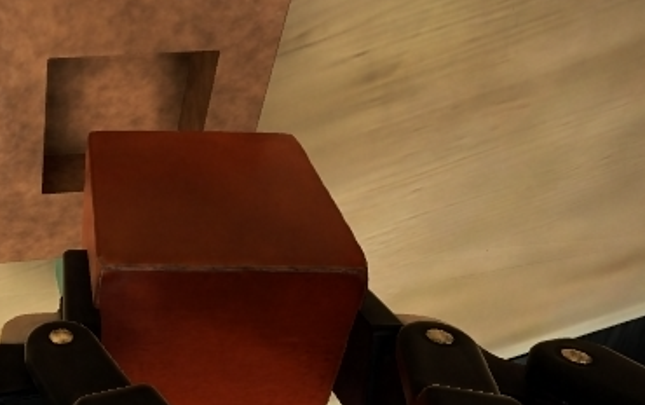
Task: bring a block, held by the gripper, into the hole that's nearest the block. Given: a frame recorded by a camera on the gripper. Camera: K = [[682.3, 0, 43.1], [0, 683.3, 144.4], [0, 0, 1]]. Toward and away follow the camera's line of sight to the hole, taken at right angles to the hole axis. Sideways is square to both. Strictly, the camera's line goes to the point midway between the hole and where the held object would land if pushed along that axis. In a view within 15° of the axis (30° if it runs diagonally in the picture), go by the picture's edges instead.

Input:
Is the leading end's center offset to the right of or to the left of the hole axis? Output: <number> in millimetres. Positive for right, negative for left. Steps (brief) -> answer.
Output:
Leading end at (179, 212), hole at (126, 126)
Gap along the axis ≈ 41.6 mm
Pushed straight in, it lands at (138, 121)
Its miss has a component of 13.0 px right
Scale that way ≈ 3.25 px/mm
Offset = 13.0 / 3.25 = 4.0 mm
Final answer: +4.0
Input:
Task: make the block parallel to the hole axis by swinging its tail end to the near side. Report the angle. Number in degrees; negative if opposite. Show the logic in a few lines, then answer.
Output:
Leading end at (179, 212)
50 mm back along its center line: (218, 363)
If it were straight, that would be at (253, 377)
The difference has a component of 20.8 px to the near side
At about 2.71 px/mm, that's 20.8 / 2.71 = 7.7 mm
Its tail end leans asin(7.7 / 50) = 9° that way, so its leading end points to the far side
Final answer: -9
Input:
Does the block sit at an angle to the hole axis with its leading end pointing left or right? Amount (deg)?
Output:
right, 6°
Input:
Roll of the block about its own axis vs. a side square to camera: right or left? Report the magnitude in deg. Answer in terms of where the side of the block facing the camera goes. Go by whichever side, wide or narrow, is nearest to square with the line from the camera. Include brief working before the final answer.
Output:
Across its leading end, its midline runs from (82, 210) to (275, 213)
Square to the camera, that would run from (86, 234) to (276, 189)
So it's rolled about 18° right
Final answer: right, 18°
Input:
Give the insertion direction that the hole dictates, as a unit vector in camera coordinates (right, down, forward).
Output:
[-0.15, -0.60, 0.79]
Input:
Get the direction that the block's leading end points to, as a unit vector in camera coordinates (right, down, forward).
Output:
[0.01, -0.52, 0.85]
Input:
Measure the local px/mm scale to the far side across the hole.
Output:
2.5
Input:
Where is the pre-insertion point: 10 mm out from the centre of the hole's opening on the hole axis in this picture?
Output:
(134, 145)
